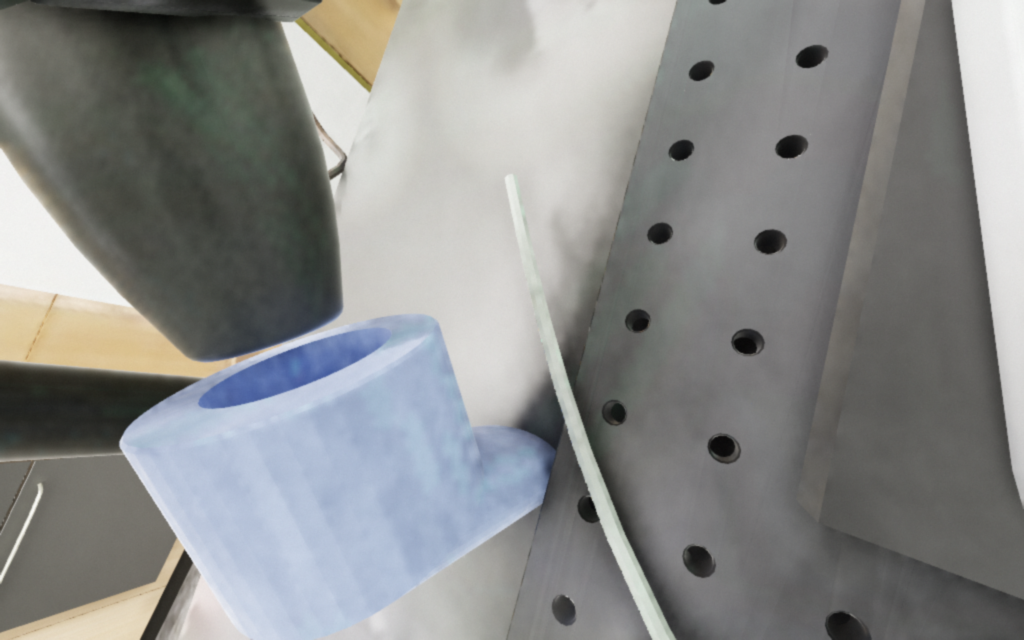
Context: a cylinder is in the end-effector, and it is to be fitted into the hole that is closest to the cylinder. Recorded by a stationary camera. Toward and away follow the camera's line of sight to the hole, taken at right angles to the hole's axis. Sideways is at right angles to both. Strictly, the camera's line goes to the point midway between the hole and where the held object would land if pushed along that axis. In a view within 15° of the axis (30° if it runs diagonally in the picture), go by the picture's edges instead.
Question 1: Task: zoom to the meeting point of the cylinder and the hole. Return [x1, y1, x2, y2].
[0, 0, 570, 570]
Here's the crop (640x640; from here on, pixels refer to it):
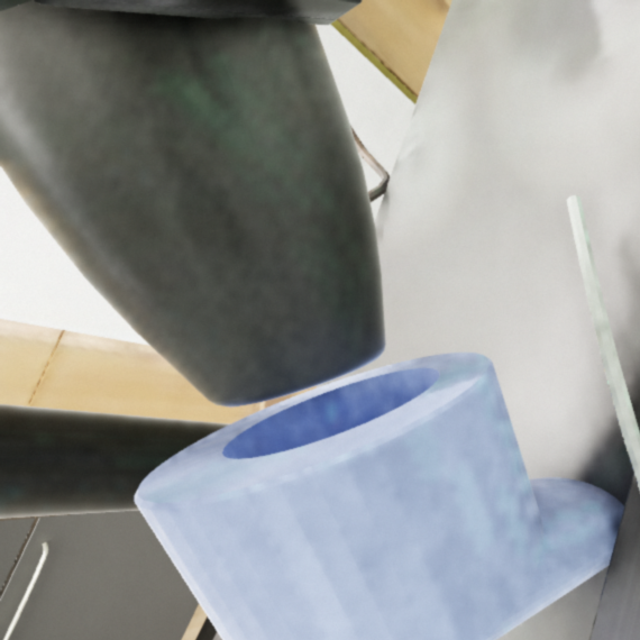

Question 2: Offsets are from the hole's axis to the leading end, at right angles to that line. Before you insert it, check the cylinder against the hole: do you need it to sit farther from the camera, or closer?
Closer

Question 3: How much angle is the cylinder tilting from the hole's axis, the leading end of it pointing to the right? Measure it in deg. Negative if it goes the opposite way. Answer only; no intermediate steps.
0

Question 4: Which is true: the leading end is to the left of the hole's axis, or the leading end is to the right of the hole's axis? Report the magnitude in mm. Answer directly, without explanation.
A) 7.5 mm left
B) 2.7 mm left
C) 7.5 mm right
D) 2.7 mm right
B

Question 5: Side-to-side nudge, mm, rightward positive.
2.7 mm
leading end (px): (310, 378)
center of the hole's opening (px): (342, 404)
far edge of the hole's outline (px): (334, 389)
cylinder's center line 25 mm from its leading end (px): (241, 224)
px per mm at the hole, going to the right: 6.9
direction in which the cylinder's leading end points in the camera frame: [0.24, 0.93, 0.26]
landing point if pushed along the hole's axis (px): (323, 407)
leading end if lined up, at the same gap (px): (329, 374)
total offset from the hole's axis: 4.1 mm
